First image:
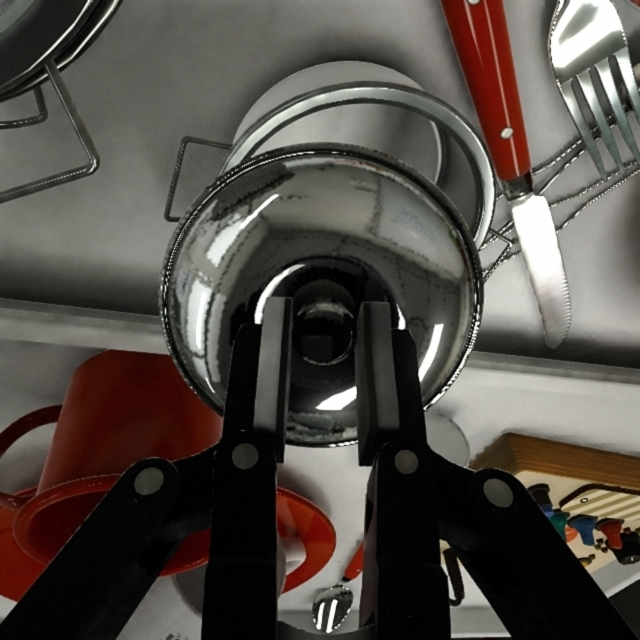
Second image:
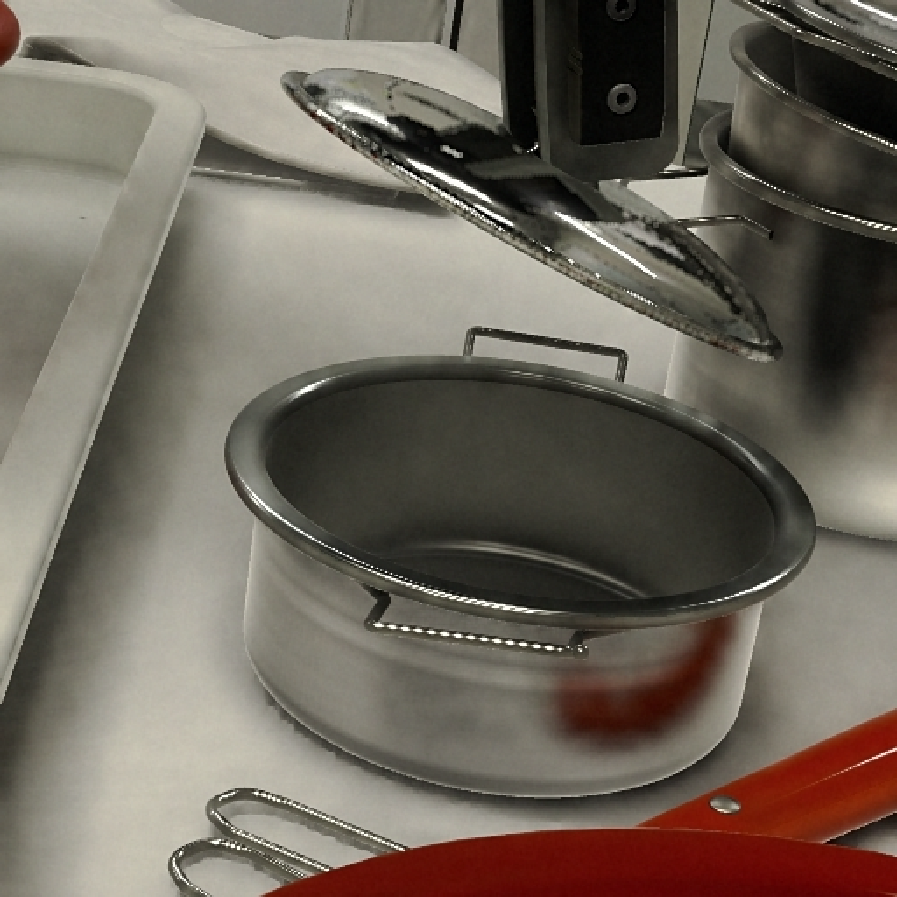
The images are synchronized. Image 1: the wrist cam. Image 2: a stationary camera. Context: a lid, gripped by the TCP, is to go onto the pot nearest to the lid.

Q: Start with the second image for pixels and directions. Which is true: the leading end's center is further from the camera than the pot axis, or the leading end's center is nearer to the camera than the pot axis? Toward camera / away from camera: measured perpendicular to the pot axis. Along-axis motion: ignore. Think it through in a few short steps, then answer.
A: The second image: leading end at [529, 221], pot at [523, 468]
The first image: leading end at [322, 310], pot at [354, 229]
Let g be the gap along the axis, d the offset away from the second image's camera, and s the offset to the right in the second image
s ≈ -5.5 mm
In the second image it looks 40.9 mm out along the axis: 0.91 g + 0.41 d = 40.9
In the first image it looks -14.8 mm across the axis (right is positive): -0.83 d + 0.56 s = -14.8
Solving: g = 38.6 mm, d = 14.1 mm
So: Further

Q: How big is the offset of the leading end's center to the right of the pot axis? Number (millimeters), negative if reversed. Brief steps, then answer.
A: Leading end at [529, 221], pot at [523, 468]
Gap along the axis ≈ 38.5 mm
Pushed straight on, it lands at [496, 430]
Its miss has a component of 32.4 px to the left
Scale that way ≈ 5.85 px/mm
Offset = 32.4 / 5.85 = 5.5 mm
So: -5.5

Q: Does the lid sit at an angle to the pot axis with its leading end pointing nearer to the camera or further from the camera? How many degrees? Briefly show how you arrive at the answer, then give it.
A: If it were straight, the lid would be seen about 72° from end-on
It's seen about 84° from end-on
Its tail end leans 84 - 72 = 12° further from the camera, so its leading end points nearer to the camera
So: 12 deg nearer

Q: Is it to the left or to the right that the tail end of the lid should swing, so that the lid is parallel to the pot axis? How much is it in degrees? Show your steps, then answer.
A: Leading end at [529, 221]
10 mm back along its center line: [559, 169]
If it were straight, that would be at [538, 164]
The difference has a component of 20.7 px to the right
At about 6.04 px/mm, that's 20.7 / 6.04 = 3.4 mm
Its tail end leans asin(3.4 / 10) = 20° that way, so its leading end points to the left
So: 20 deg left
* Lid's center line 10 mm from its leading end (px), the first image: [323, 323]
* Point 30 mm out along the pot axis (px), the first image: [368, 286]
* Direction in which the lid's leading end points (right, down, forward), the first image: [-0.03, -0.38, 0.92]
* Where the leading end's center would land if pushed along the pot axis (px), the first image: [310, 232]
